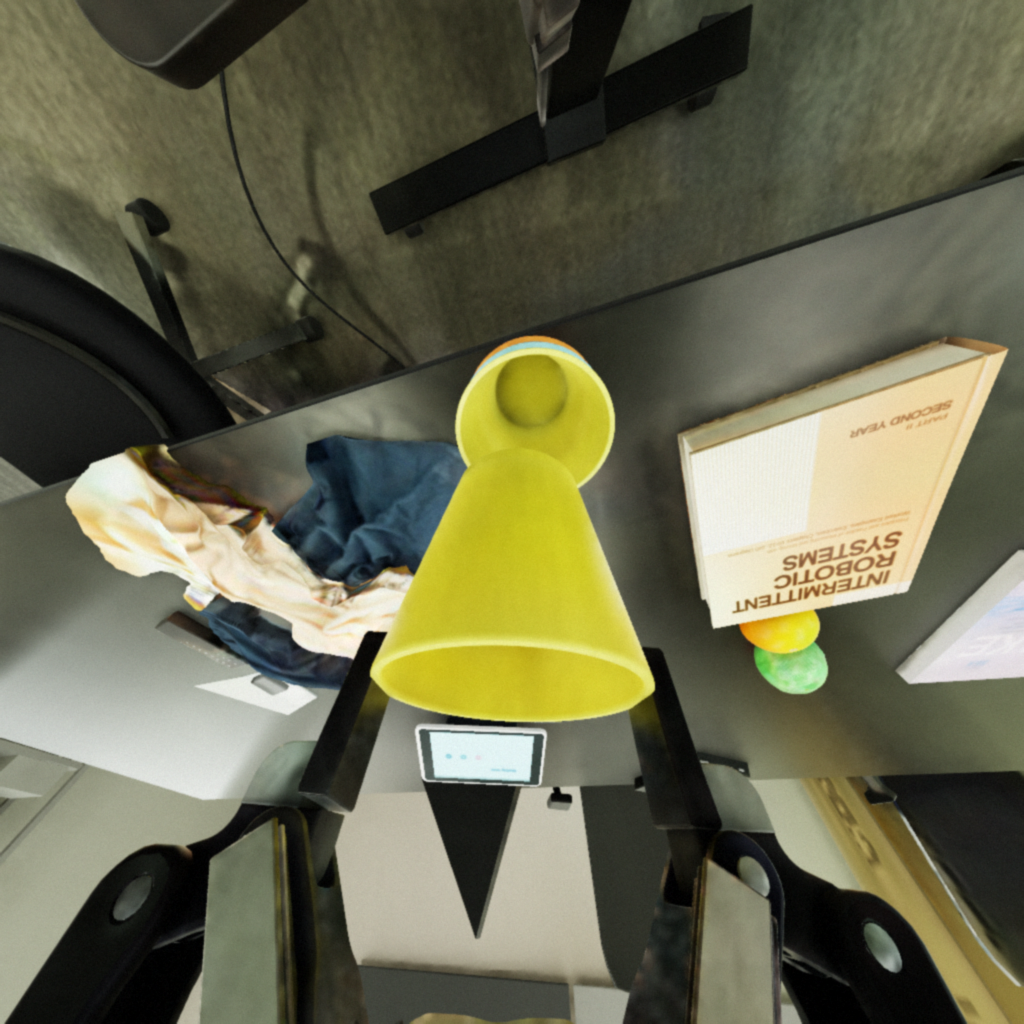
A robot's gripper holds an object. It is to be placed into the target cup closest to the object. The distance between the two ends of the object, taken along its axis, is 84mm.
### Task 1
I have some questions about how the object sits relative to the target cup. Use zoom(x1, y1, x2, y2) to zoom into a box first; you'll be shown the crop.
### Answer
zoom(160, 300, 660, 800)
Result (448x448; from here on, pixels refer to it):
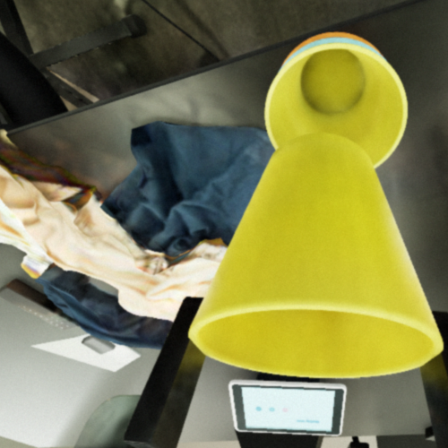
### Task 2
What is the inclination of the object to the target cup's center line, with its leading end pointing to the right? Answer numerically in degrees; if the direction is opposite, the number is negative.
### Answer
1
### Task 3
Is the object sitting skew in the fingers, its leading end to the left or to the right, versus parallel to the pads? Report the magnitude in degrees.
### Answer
0°
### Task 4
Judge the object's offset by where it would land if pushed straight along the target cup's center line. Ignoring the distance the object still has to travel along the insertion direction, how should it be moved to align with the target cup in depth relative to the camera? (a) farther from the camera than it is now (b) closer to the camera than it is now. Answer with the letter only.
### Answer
b
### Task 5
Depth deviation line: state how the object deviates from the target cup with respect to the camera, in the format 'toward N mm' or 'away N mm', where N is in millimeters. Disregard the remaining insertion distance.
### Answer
away 20 mm
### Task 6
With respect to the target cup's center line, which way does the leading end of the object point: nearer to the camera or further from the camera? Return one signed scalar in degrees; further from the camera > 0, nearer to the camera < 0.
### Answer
-10
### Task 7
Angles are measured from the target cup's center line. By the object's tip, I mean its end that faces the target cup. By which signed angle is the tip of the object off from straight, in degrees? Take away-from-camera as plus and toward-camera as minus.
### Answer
-10°
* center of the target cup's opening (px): (335, 122)
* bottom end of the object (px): (320, 175)
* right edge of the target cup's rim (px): (402, 121)
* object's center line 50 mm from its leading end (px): (317, 258)
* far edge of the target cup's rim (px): (334, 177)
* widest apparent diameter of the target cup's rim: 134 px
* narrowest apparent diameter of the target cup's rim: 126 px
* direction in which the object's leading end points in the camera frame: [0.04, -0.72, 0.69]
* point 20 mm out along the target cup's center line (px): (336, 138)
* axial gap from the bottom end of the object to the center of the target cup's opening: 23 mm
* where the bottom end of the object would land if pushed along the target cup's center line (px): (321, 154)
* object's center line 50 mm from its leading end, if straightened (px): (317, 245)
